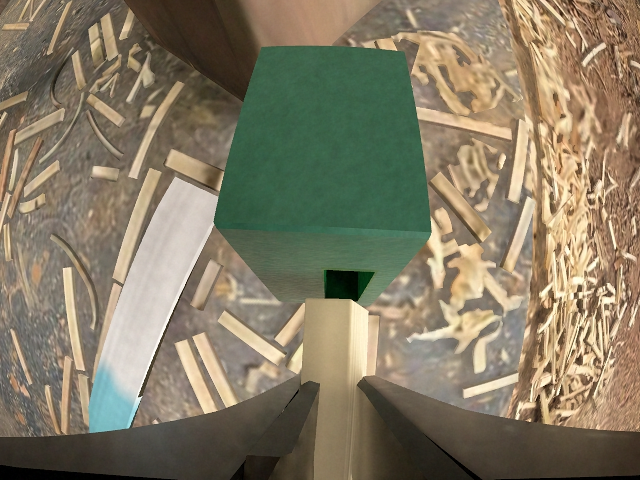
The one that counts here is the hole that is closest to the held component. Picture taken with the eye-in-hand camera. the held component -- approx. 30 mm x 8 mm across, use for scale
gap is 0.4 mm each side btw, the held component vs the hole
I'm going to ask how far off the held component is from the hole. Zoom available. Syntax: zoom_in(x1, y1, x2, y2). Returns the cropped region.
zoom_in(240, 120, 600, 480)
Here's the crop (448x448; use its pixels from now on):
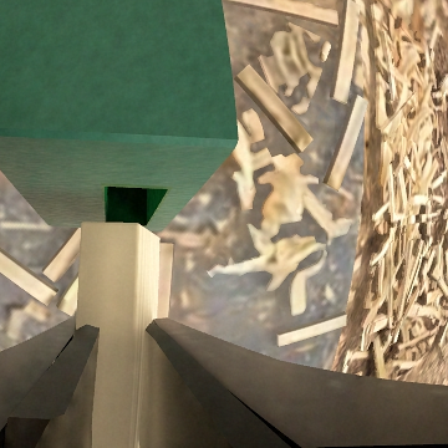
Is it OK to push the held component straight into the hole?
No. Swing the held component's tail end 4° towards the camera, pivoting on its leading end. Turn it 13° clockwise, as seen from its tail end. Then push it straight in.
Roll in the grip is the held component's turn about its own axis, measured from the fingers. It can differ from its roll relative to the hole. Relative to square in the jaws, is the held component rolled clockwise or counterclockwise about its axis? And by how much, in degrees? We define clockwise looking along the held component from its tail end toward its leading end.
13° counterclockwise
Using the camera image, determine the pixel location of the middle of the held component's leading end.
(128, 231)
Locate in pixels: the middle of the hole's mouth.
(129, 210)
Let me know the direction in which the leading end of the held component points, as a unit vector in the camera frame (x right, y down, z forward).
[0.05, -0.96, 0.28]
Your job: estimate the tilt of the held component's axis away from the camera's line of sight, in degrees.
86
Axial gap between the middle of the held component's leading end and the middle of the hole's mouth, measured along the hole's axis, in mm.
4 mm
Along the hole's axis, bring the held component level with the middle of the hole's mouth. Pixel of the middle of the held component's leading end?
(129, 210)
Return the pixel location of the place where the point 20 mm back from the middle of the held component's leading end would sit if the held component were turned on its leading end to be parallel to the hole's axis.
(122, 347)
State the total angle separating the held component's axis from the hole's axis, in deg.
4
